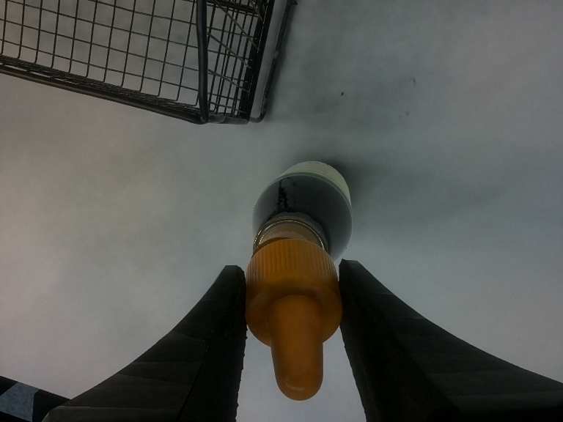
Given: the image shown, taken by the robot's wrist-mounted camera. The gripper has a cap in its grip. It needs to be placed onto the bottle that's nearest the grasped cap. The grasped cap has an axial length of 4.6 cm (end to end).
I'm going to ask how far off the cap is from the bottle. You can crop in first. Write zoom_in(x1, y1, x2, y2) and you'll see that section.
zoom_in(180, 182, 420, 422)
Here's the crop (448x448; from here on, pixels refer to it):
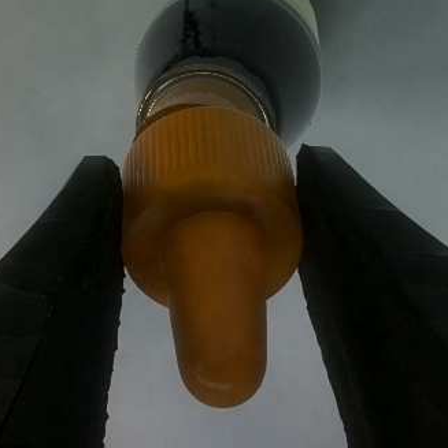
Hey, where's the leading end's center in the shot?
x=206, y=177
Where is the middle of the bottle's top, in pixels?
x=191, y=164
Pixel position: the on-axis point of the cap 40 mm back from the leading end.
x=221, y=355
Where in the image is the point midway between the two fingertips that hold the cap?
x=209, y=195
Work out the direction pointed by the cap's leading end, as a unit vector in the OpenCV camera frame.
[-0.03, -0.43, 0.90]
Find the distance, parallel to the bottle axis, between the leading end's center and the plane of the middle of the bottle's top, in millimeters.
7.7 mm
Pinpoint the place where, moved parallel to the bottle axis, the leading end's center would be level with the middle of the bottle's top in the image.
x=211, y=162
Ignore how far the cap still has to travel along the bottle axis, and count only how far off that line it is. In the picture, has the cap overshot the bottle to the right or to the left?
It has overshot to the right.
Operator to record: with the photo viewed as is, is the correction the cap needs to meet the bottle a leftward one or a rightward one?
Leftward
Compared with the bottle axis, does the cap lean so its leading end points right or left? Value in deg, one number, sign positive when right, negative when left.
-14
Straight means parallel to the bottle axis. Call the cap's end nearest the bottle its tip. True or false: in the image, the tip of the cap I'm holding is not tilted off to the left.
False
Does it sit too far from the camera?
No.
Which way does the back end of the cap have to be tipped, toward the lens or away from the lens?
Toward the lens
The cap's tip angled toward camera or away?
toward
